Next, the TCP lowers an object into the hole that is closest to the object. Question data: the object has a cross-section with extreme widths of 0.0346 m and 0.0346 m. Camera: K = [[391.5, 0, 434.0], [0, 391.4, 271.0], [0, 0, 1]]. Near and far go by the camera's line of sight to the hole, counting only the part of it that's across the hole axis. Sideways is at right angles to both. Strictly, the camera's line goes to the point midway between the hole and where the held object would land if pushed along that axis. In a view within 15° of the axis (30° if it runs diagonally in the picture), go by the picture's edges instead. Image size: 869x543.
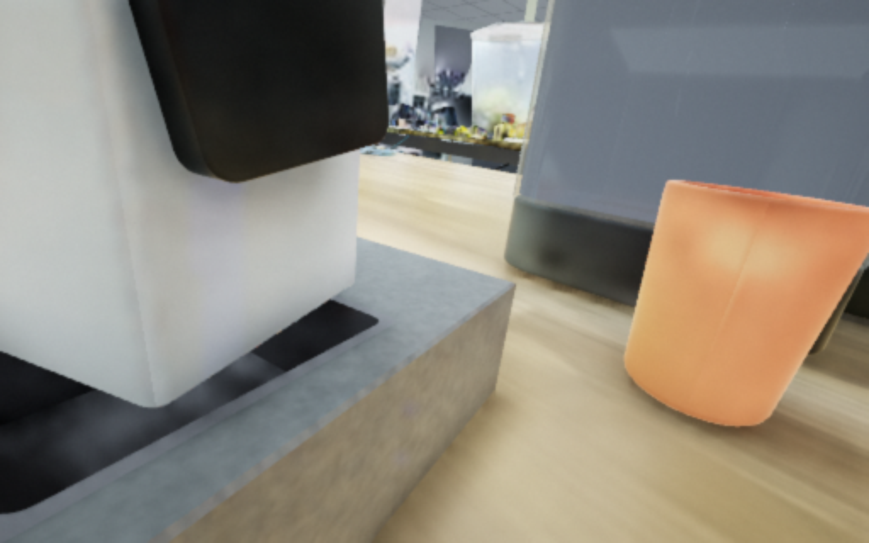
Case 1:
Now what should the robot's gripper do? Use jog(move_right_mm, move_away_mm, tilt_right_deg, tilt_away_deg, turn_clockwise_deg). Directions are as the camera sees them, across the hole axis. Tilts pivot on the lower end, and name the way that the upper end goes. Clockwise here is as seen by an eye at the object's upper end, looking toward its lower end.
jog(-1.9, -1.4, 1, 1, 13)

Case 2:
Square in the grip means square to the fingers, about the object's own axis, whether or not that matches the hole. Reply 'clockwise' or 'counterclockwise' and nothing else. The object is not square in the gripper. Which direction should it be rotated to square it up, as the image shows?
clockwise

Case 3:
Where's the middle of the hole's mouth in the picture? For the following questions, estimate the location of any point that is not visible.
(166, 321)

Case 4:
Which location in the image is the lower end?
(181, 300)

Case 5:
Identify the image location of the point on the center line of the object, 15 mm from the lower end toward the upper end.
(167, 189)

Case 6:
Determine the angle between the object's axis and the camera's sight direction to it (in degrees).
66

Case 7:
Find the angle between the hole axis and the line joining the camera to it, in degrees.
64

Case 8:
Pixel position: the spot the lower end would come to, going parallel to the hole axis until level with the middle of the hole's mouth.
(182, 314)
